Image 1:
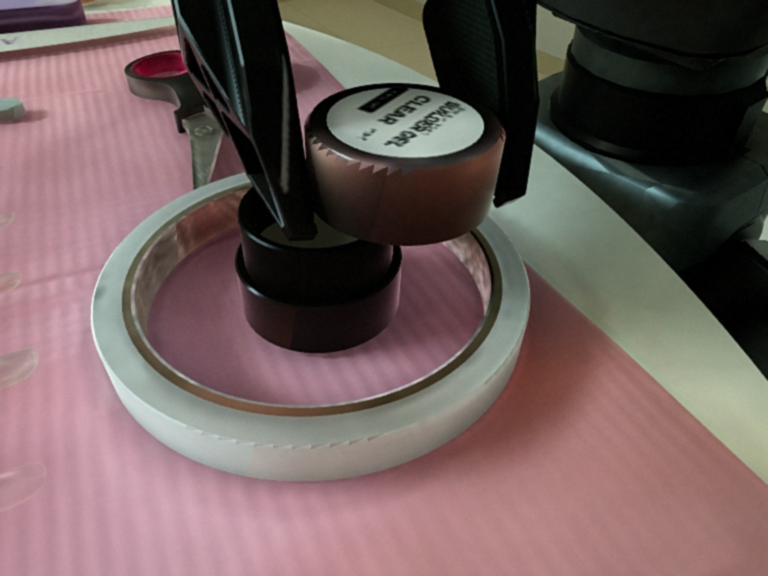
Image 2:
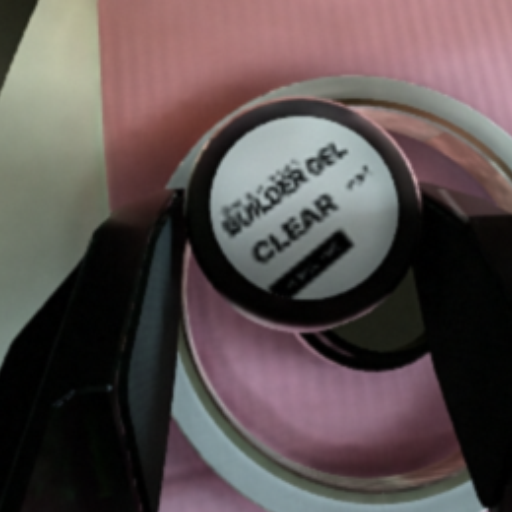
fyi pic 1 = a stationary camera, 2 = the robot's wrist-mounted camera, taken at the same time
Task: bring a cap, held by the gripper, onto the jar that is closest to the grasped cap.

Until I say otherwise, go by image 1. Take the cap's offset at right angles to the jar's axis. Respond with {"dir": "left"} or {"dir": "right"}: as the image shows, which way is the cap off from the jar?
{"dir": "right"}

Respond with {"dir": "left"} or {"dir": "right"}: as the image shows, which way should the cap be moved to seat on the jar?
{"dir": "left"}

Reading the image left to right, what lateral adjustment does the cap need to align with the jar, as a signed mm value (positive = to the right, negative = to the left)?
-17.0 mm

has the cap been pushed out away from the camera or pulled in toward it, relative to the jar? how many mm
pulled in toward the camera, 2.3 mm

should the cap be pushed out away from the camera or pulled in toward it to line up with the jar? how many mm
pushed out away from the camera, 2.3 mm
